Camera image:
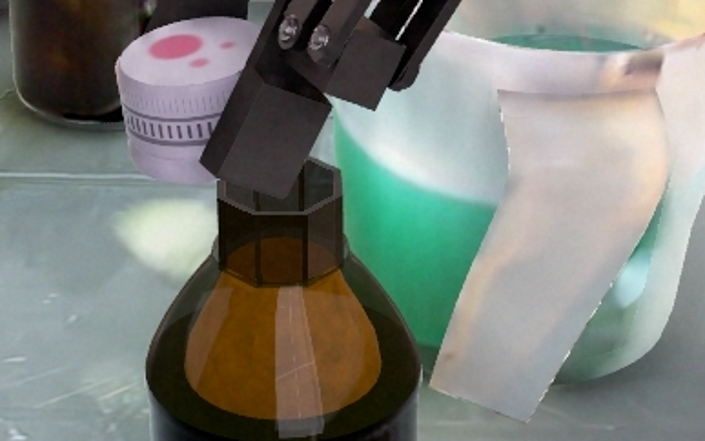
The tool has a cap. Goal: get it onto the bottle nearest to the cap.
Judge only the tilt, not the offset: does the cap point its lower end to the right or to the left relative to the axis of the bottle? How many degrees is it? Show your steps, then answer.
Lower end at (211, 143)
10 mm back along its center line: (202, 93)
If it were straight, that would be at (209, 93)
The difference has a component of 7.4 px to the left
At about 5.67 px/mm, that's 7.4 / 5.67 = 1.3 mm
Its top leans asin(1.3 / 10) = 7° that way, so its lower end points to the right
So: Right, 7°

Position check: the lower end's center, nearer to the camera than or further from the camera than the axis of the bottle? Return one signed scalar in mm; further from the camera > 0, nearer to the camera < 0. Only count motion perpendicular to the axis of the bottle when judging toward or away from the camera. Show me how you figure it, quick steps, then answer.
Lower end at (211, 143), bottle at (280, 183)
Gap along the axis ≈ 3.8 mm
Pushed straight on, it lands at (211, 161)
Its miss has a component of 23.3 px further from the camera
Scale that way ≈ 2.74 px/mm
Offset = 23.3 / 2.74 = 8.5 mm
So: 8.5

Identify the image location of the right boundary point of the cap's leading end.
(292, 131)

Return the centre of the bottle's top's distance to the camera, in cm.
48.6 cm

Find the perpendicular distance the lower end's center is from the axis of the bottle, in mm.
14.7 mm
